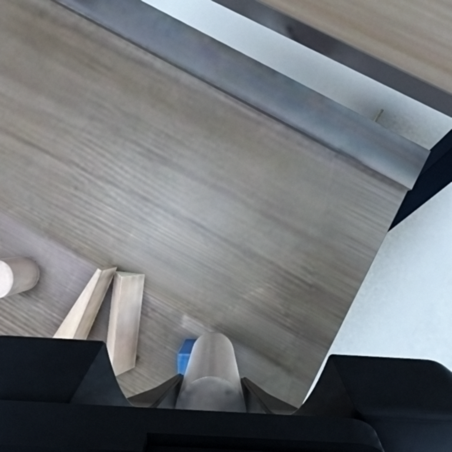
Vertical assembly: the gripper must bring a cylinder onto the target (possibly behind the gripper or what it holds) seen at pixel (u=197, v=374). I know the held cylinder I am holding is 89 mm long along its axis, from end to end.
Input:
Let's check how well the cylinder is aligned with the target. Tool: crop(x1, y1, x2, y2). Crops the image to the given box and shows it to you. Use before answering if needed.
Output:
crop(90, 242, 300, 452)
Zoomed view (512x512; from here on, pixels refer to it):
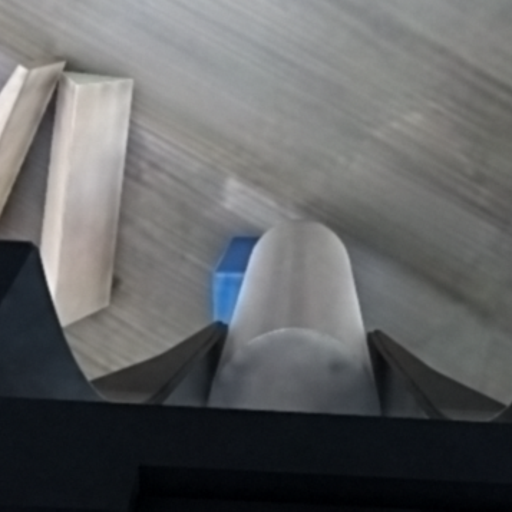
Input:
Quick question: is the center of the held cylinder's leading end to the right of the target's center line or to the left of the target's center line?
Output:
right
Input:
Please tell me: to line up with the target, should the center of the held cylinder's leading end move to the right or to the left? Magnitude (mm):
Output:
left, 7 mm
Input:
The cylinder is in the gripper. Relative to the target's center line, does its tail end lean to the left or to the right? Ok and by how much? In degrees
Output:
right, 2.5 degrees
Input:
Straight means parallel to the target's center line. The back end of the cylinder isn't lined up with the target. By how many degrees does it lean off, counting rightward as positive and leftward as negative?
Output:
+2.5°
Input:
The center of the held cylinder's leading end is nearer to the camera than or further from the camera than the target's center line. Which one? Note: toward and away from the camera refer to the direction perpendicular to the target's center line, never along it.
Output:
nearer
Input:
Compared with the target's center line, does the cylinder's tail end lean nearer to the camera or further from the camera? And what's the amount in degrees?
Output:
nearer, 7.7 degrees
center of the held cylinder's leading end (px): (299, 271)
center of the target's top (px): (262, 322)
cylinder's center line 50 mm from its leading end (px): (296, 336)
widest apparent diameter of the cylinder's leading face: 108 px
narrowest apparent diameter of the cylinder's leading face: 102 px
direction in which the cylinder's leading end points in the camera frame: [-0.03, 0.14, 0.99]
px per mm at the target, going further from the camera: 3.5
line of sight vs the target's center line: 25.9 degrees
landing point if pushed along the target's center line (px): (300, 265)
